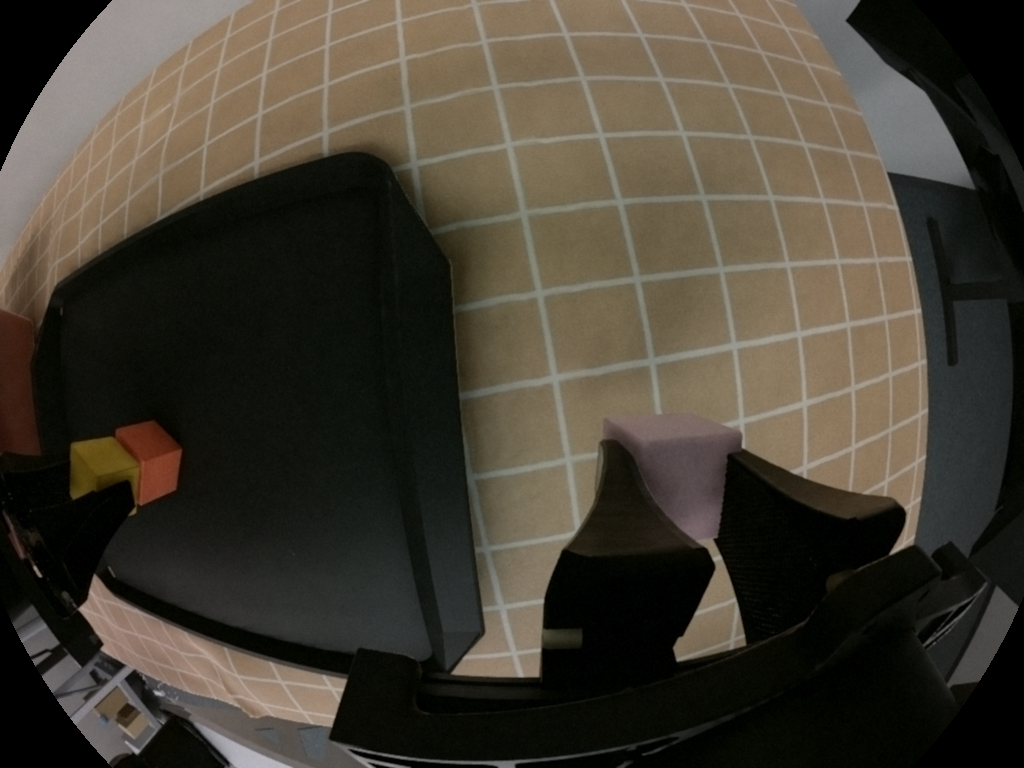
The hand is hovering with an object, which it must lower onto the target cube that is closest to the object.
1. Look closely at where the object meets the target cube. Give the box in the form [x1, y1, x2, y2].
[20, 400, 190, 570]
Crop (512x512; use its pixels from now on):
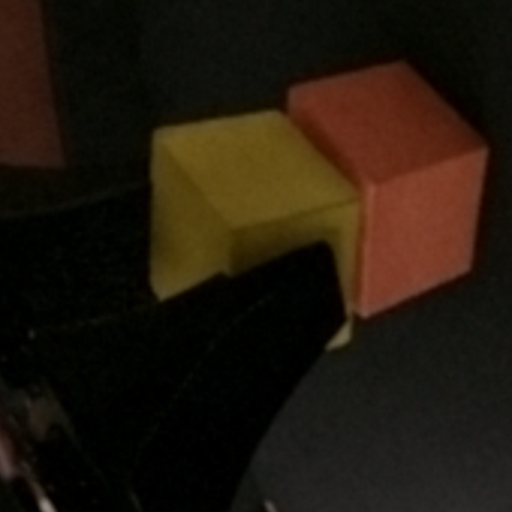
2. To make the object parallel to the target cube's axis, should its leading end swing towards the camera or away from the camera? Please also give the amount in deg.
4.0° towards
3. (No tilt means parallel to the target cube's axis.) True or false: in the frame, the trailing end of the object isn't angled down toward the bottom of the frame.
True
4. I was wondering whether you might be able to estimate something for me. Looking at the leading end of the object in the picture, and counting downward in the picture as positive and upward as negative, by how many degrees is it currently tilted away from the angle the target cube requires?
+4.1°
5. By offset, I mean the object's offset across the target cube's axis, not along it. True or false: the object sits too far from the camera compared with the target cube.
True
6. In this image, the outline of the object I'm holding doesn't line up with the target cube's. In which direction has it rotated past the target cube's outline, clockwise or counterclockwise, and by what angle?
Counterclockwise, 3.7°.
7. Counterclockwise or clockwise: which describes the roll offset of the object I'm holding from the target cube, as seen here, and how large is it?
Counterclockwise, 3.7°.
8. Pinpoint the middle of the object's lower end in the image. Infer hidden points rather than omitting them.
[312, 225]
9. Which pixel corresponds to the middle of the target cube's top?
[321, 204]
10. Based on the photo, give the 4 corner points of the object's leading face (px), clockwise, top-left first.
[279, 107], [365, 195], [352, 342], [267, 250]
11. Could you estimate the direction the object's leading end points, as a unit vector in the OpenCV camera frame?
[-0.04, -0.01, 1.00]
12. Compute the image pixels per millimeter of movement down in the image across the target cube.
5.1
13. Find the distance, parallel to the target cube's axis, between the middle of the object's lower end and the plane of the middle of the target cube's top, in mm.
2.7 mm
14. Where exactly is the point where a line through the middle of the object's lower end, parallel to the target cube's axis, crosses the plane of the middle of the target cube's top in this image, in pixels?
[321, 221]
